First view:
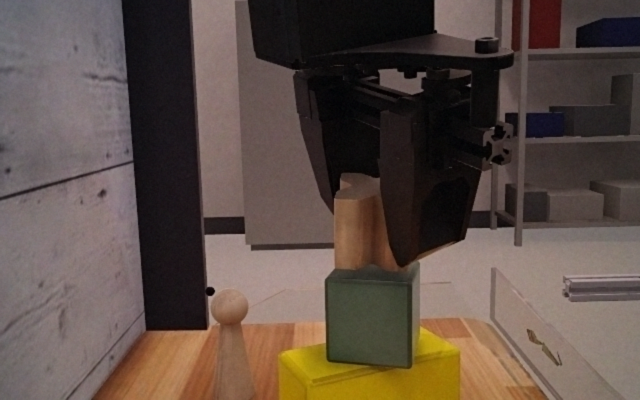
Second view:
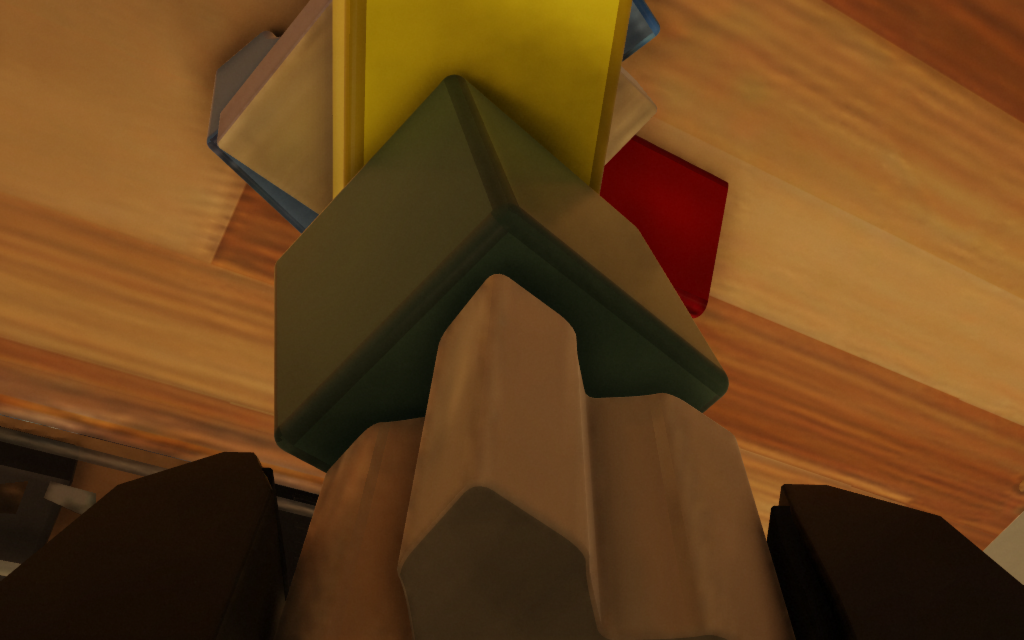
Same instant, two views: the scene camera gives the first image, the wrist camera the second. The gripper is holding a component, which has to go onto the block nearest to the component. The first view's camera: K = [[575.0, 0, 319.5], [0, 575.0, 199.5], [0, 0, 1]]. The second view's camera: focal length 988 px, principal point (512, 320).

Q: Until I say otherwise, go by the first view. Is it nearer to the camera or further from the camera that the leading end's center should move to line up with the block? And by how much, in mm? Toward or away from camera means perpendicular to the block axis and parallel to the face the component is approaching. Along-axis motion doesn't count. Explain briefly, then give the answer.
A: The first view: leading end at (373, 253), block at (374, 268)
The second view: leading end at (525, 458), block at (512, 419)
Let g be the gap along the axis, d the offset away from the first view's camera, and s the offset to the right in the first view
s ≈ -0.3 mm
In the first view it looks 5.1 mm out along the axis: 0.96 g + 0.27 d = 5.1
In the second view it looks 0.1 mm across the axis (right is positive): 0.68 d - 0.73 s = 0.1
Solving: g = 5.4 mm, d = -0.2 mm
=> 0.2 mm further
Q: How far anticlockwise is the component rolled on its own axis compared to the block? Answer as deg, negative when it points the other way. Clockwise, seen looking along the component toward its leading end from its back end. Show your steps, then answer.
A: Across its leading end, its midline runs from (338, 251) to (409, 255)
Matched to the block, that would run from (338, 249) to (409, 257)
So it's rolled about 7° anticlockwise
=> +7
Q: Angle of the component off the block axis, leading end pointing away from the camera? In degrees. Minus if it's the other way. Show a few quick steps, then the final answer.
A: Leading end at (373, 253)
20 mm back along its center line: (374, 200)
If it were straight, that would be at (372, 196)
The difference has a component of 2.2 px nearer to the camera
At about 0.46 px/mm, that's 2.2 / 0.46 = 4.8 mm
Its back end leans asin(4.8 / 20) = 14° that way, so its leading end points further from the camera
=> +14
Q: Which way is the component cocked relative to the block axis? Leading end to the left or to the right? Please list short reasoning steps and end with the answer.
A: Leading end at (373, 253)
20 mm back along its center line: (374, 200)
If it were straight, that would be at (372, 196)
The difference has a component of 1.7 px to the right
At about 2.98 px/mm, that's 1.7 / 2.98 = 0.6 mm
Its back end leans asin(0.6 / 20) = 2° that way, so its leading end points to the left
=> Left
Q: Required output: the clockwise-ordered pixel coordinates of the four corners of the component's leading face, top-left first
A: (341, 236), (409, 239), (409, 273), (334, 269)
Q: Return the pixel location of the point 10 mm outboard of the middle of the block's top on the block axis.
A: (374, 240)
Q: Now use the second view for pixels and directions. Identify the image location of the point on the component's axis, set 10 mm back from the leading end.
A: (523, 541)
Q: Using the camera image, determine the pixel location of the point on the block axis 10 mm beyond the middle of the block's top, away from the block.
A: (536, 502)
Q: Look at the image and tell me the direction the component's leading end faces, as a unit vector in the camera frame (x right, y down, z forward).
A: [0.03, -0.47, 0.88]
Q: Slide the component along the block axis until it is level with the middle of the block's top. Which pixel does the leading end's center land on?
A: (513, 417)
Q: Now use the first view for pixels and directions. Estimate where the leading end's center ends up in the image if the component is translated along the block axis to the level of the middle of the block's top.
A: (373, 268)
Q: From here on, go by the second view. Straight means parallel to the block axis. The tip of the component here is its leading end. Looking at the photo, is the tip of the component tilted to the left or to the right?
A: To the right.
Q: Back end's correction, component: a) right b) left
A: a
